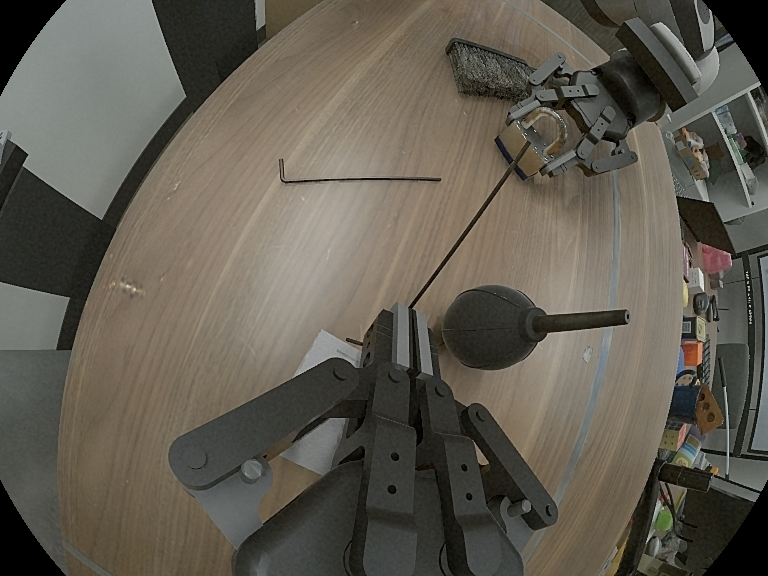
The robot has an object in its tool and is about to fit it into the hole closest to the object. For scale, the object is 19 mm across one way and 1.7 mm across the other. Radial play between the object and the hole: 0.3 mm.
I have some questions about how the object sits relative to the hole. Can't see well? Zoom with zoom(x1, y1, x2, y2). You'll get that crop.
zoom(280, 240, 440, 400)
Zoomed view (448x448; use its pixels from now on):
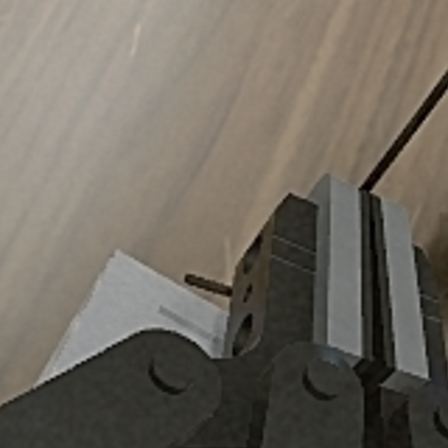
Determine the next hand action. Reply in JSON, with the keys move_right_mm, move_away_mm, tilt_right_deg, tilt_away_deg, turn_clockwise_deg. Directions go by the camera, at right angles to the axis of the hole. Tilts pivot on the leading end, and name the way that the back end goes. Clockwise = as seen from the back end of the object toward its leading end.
{"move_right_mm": 0.4, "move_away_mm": -2.4, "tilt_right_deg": 0, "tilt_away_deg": 14, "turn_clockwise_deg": 16}
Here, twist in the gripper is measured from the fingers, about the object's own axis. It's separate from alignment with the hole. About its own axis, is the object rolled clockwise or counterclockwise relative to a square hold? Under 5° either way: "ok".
counterclockwise
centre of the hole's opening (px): [205, 334]
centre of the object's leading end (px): [229, 297]
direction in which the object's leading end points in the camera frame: [-0.47, 0.71, 0.52]
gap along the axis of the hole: 8.0 mm
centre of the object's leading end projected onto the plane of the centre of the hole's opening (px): [208, 328]
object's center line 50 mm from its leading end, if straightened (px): [389, 68]
